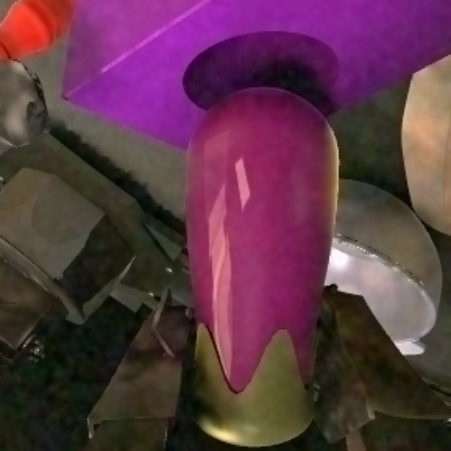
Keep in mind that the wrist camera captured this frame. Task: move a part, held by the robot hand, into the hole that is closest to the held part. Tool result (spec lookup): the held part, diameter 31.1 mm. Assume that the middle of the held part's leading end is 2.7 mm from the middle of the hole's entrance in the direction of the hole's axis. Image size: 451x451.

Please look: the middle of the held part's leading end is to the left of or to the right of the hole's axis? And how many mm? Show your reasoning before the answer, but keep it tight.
Leading end at [265, 91], hole at [262, 80]
Gap along the axis ≈ 2.7 mm
Pushed straight in, it lands at [264, 80]
Its miss has a component of 2.2 px to the right
Scale that way ≈ 4.57 px/mm
Offset = 2.2 / 4.57 = 0.5 mm
Answer: Right, 0.5 mm
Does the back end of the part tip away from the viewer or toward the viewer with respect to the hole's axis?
Away
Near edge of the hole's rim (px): [255, 32]
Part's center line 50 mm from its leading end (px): [256, 328]
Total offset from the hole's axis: 0.5 mm
